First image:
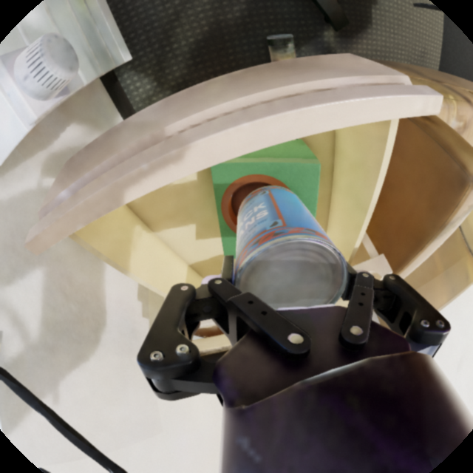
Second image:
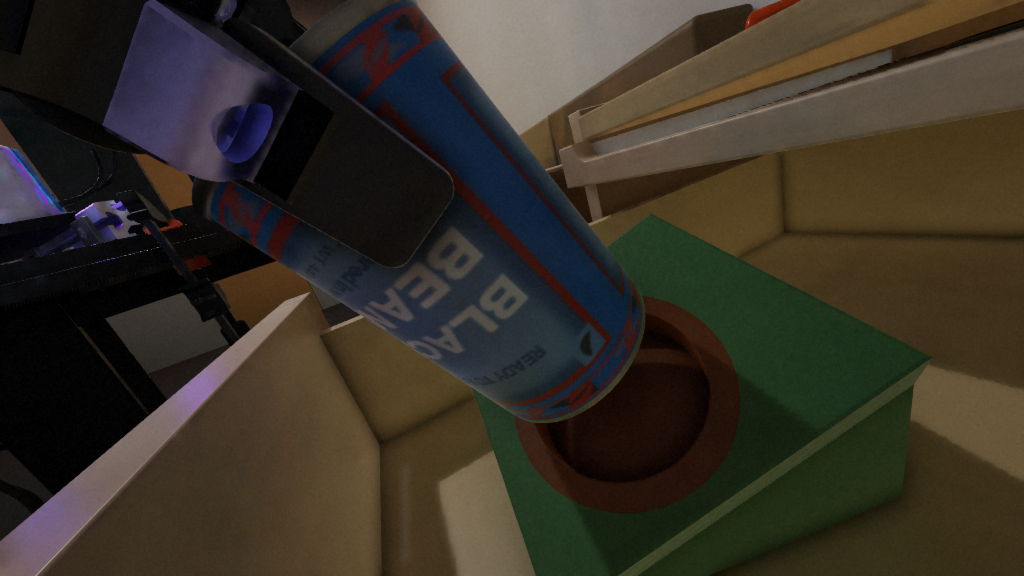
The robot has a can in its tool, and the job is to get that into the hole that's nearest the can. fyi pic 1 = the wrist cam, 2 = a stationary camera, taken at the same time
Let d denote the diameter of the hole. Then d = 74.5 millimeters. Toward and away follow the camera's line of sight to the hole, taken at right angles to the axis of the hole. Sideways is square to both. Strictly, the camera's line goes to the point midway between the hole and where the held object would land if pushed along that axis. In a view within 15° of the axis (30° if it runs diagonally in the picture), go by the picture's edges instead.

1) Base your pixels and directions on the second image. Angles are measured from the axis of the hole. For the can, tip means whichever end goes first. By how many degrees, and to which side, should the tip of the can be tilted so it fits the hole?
7° to the left
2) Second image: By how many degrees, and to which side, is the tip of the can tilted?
7° to the right
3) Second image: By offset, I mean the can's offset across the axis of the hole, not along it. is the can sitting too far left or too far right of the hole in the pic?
too far left
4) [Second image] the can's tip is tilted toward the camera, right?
yes
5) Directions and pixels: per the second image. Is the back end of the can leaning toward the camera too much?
No
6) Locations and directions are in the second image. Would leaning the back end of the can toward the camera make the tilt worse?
No
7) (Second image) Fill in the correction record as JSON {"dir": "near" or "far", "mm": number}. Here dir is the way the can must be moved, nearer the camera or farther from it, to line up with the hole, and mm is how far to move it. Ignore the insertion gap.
{"dir": "near", "mm": 16.7}
